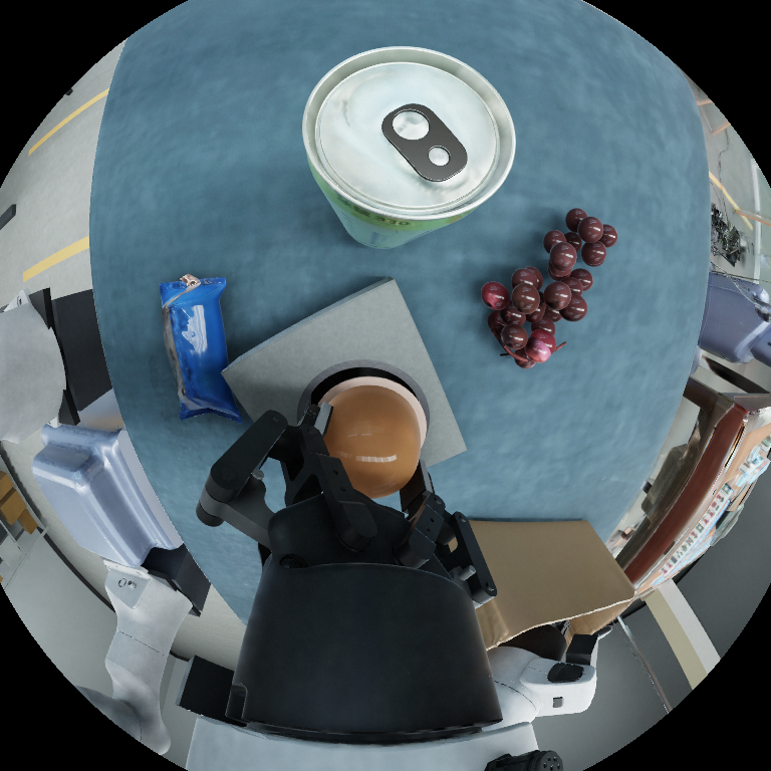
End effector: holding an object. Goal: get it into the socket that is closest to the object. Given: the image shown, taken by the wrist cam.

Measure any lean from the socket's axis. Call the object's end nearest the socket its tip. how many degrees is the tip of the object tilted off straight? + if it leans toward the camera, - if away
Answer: -3°
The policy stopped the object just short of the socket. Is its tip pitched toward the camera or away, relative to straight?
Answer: Its tip is pitched away from the camera.
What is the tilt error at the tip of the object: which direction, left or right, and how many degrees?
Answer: Right, 2°
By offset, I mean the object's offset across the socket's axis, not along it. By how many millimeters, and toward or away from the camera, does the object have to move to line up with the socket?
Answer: 3.2 mm toward the camera.
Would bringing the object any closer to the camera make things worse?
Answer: No
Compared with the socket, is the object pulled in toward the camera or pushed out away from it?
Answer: Pushed out
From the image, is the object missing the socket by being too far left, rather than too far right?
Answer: No
